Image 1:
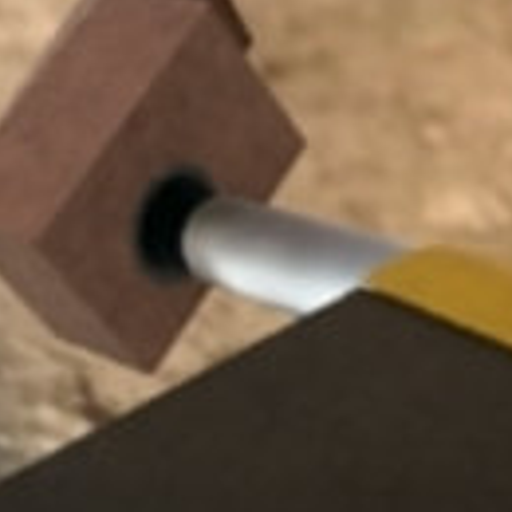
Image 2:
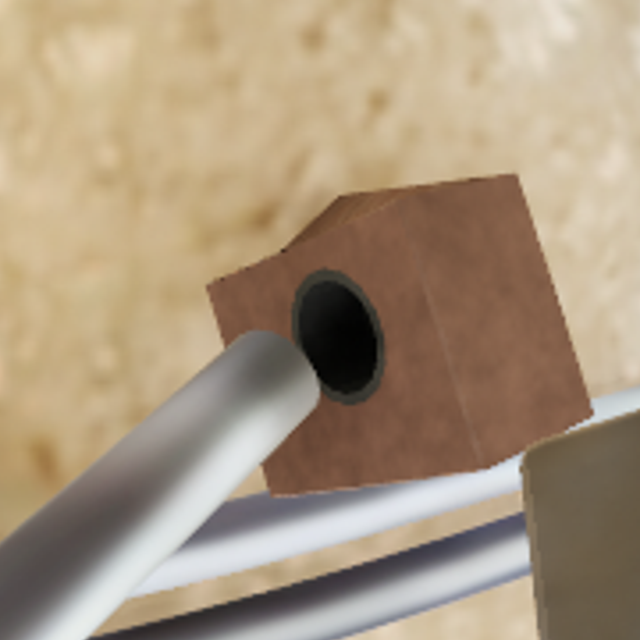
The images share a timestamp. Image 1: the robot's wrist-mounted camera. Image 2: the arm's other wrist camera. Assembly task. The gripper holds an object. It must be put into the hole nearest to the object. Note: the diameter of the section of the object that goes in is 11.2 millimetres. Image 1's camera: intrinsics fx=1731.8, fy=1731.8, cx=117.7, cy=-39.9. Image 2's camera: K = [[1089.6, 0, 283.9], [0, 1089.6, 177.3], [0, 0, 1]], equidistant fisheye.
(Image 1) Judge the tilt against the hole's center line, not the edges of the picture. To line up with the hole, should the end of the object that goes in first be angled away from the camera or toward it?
toward

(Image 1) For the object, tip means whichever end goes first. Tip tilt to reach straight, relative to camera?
21° toward the camera.

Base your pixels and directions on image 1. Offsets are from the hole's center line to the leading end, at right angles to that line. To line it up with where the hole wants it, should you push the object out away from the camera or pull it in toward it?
Push out
